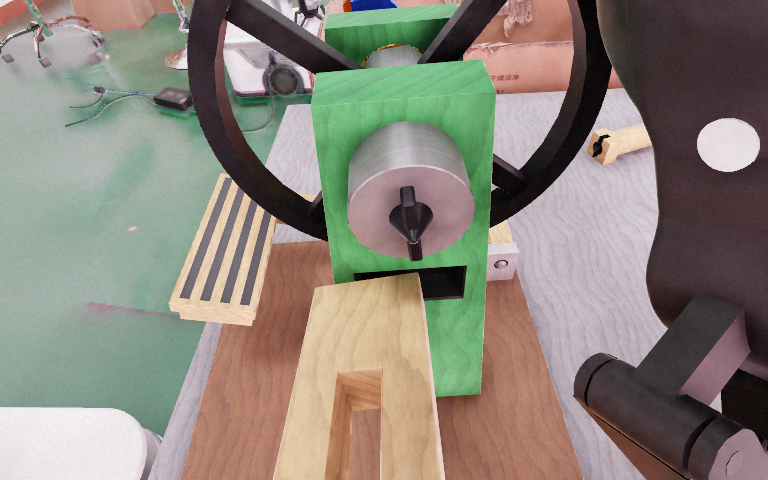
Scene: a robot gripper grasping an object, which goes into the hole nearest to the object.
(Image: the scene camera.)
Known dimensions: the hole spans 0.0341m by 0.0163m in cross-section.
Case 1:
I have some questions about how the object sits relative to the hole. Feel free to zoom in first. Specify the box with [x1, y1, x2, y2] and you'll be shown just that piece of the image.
[200, 130, 550, 480]
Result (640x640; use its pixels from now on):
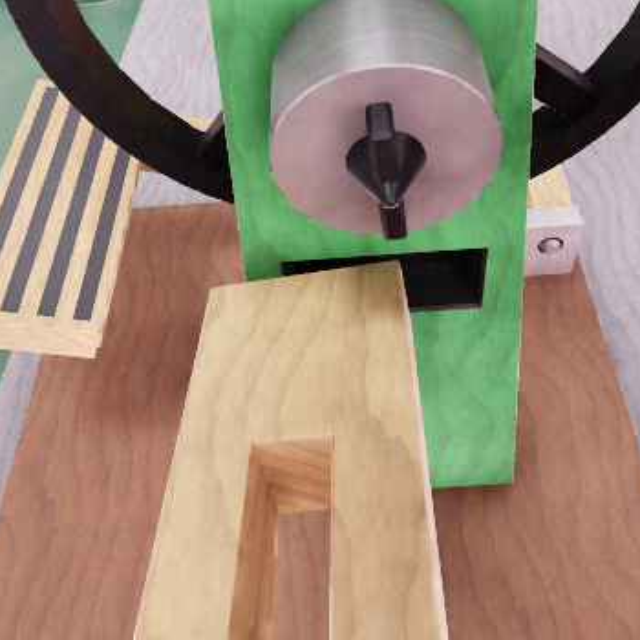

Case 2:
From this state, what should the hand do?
Tilt the object's back end 14° away from the viewer, pivoting on its leading end. Twist it 7° clockwise, as seen from its back end. Shift the object 14 mm to the right and 2 mm toward the viewer. Then push it straight in.

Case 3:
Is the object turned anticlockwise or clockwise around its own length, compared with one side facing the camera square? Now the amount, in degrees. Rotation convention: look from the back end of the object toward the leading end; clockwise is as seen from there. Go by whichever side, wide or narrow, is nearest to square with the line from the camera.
14° anticlockwise
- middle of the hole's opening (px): (386, 286)
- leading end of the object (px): (312, 305)
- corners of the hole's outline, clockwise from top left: (285, 263), (485, 249), (479, 306), (295, 319)
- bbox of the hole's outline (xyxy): [285, 249, 485, 319]
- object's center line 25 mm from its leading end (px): (307, 412)
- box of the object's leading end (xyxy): [209, 256, 411, 350]
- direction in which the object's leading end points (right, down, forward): [0.00, -0.54, 0.84]
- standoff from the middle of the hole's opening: 2 mm
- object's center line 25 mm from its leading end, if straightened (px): (313, 435)
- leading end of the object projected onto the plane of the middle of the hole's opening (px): (312, 295)
